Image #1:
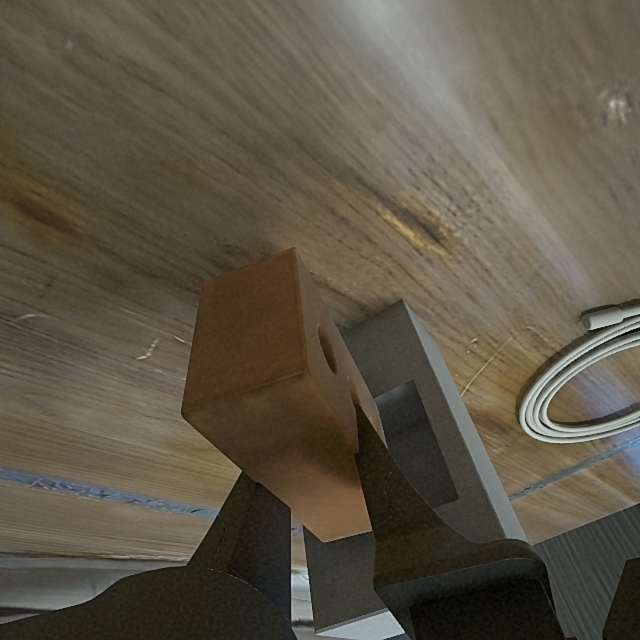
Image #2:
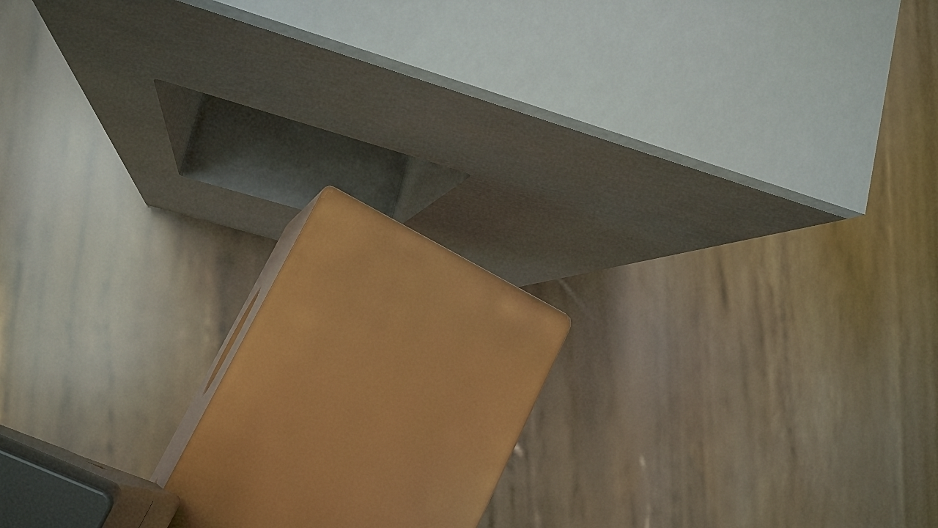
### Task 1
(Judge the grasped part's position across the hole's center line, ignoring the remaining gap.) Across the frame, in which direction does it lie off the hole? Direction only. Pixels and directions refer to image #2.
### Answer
right
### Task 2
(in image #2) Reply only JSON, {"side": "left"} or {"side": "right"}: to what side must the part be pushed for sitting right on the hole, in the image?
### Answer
{"side": "left"}
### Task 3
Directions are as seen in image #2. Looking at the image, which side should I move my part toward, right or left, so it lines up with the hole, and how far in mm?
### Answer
Left, 18.5 mm
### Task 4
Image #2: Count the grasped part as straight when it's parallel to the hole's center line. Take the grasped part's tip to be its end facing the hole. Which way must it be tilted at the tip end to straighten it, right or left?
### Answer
left
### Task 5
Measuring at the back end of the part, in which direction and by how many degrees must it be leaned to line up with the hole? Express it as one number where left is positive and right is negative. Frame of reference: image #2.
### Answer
-12.8°
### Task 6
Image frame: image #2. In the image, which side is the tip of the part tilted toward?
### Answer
Right
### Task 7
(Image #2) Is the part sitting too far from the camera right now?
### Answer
No
